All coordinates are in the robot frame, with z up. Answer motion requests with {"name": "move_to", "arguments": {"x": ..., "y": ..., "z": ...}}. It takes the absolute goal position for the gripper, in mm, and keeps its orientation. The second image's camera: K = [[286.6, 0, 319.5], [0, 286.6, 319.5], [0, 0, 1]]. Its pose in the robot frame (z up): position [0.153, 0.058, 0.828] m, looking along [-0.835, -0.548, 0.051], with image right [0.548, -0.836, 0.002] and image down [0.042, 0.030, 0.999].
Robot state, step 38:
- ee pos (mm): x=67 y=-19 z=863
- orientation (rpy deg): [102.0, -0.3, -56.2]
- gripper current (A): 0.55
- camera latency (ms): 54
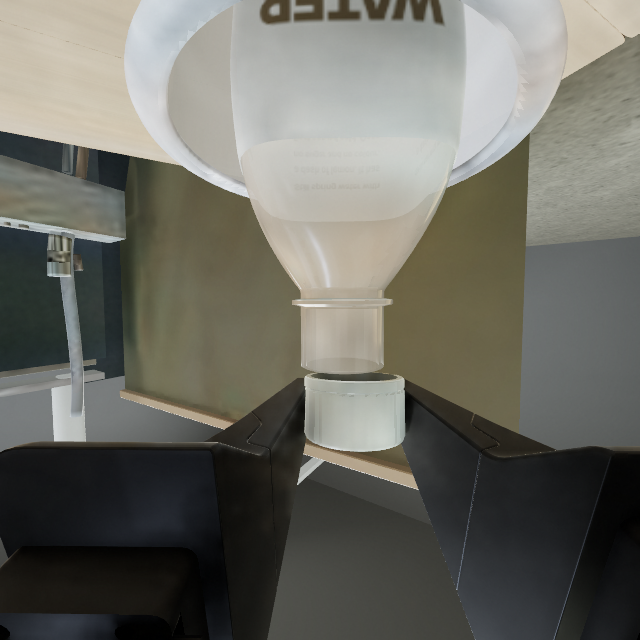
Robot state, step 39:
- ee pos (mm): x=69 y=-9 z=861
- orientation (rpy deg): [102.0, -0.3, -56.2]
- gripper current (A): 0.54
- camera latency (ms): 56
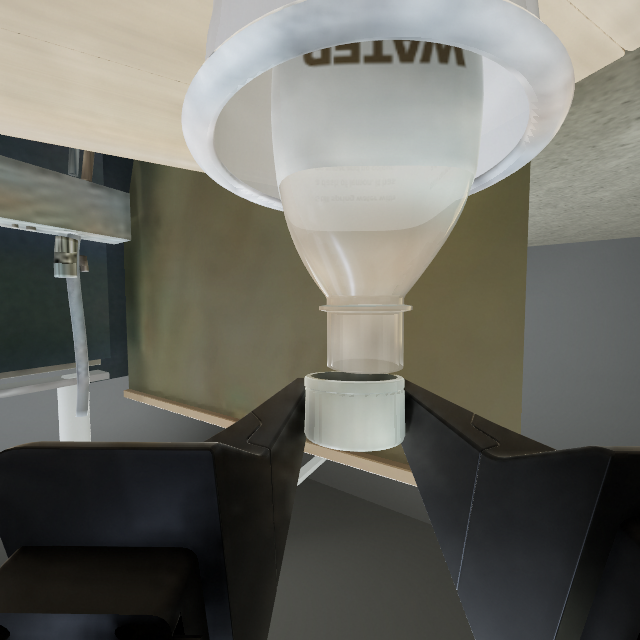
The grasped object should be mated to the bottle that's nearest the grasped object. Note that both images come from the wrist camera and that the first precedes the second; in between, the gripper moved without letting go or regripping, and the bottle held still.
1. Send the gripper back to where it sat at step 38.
{"name": "move_to", "arguments": {"x": 67, "y": -19, "z": 863}}
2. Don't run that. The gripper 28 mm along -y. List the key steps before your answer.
Now at x=69 y=-9 z=861
Move by x=0 y=-28 z=0
x: 69 + 0 = 69
y: -9 - 28 = -37
z: 861 + 0 = 861
So: {"name": "move_to", "arguments": {"x": 69, "y": -37, "z": 861}}
